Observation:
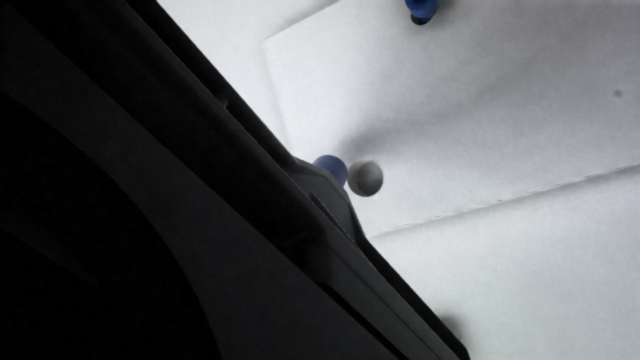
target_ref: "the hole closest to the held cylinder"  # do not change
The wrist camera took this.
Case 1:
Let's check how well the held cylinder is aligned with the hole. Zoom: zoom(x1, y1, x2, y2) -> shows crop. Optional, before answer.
zoom(270, 90, 420, 240)
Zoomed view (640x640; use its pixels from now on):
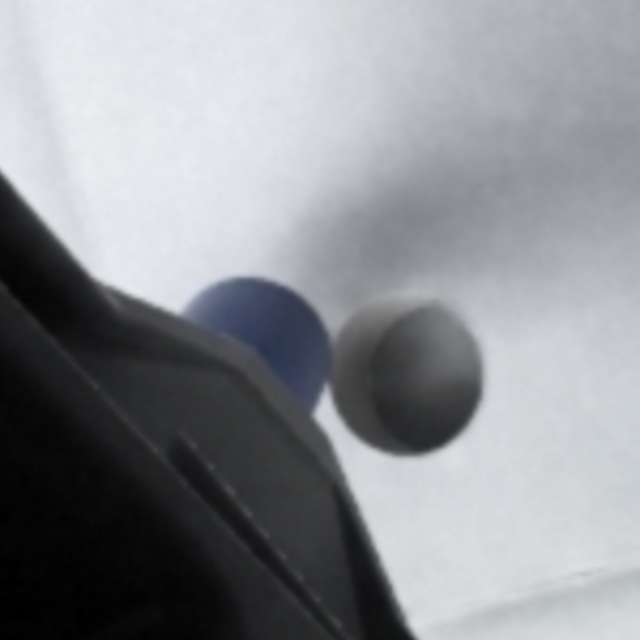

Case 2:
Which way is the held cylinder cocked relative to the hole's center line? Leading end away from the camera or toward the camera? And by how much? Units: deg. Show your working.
Leading end at [251, 352]
10 mm back along its center line: [231, 383]
If it were straight, that would be at [210, 348]
The difference has a component of 21.2 px toward the camera
At about 9.97 px/mm, that's 21.2 / 9.97 = 2.1 mm
Its back end leans asin(2.1 / 10) = 12° that way, so its leading end points away from the camera
Answer: 12° away

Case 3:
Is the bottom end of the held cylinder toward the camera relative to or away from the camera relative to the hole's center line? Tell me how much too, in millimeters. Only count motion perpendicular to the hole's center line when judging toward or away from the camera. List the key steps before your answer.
Leading end at [251, 352], hole at [404, 373]
Gap along the axis ≈ 14.6 mm
Pushed straight in, it lands at [303, 357]
Its miss has a component of 102.2 px away from the camera
Scale that way ≈ 9.09 px/mm
Offset = 102.2 / 9.09 = 11.2 mm
Answer: 11.2 mm away

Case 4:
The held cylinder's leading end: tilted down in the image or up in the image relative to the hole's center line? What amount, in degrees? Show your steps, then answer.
Leading end at [251, 352]
10 mm back along its center line: [231, 383]
If it were straight, that would be at [210, 348]
The difference has a component of 32.7 px down in the image
At about 10.84 px/mm, that's 32.7 / 10.84 = 3.0 mm
Its back end leans asin(3.0 / 10) = 17° that way, so its leading end points up in the image
Answer: 17° up
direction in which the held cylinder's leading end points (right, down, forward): [0.20, -0.30, 0.93]
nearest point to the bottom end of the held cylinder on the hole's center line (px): [359, 370]
